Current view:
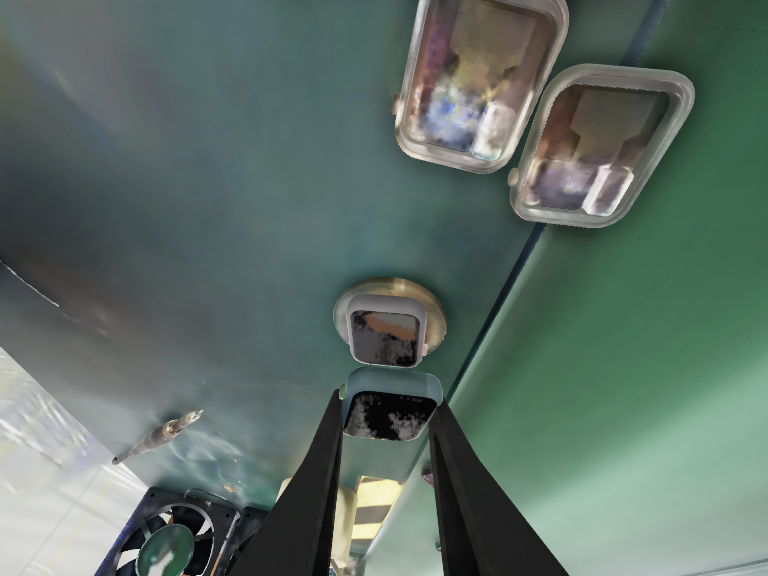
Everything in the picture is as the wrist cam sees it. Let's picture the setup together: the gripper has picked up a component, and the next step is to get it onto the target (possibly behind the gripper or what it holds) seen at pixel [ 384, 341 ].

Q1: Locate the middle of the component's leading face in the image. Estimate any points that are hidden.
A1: (387, 397)
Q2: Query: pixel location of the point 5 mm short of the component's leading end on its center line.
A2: (387, 409)
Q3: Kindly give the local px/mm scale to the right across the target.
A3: 2.1
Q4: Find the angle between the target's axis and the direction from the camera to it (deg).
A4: 50°
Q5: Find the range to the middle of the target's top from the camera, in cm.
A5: 15.0 cm
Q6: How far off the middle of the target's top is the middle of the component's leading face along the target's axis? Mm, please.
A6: 26.4 mm
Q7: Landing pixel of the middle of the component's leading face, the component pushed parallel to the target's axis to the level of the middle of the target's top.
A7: (394, 347)
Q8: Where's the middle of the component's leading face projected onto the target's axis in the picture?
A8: (376, 391)
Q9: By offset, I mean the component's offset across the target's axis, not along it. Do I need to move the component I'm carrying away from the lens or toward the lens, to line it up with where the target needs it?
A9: I need to move it toward the lens.
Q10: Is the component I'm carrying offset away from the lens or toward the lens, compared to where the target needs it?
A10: It's offset away from the lens.
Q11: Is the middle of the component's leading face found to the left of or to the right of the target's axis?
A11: Right
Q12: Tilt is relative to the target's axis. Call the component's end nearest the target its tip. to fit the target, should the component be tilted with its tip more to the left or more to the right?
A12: right
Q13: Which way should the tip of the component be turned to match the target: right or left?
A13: Right
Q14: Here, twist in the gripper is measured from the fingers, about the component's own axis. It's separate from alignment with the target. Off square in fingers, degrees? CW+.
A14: +10°
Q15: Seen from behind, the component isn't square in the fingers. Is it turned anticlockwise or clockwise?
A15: clockwise
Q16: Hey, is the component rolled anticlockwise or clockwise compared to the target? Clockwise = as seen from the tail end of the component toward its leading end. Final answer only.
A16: Clockwise
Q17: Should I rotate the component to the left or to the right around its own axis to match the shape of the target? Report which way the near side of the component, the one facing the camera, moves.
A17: Left
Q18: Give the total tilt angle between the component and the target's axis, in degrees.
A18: 8°
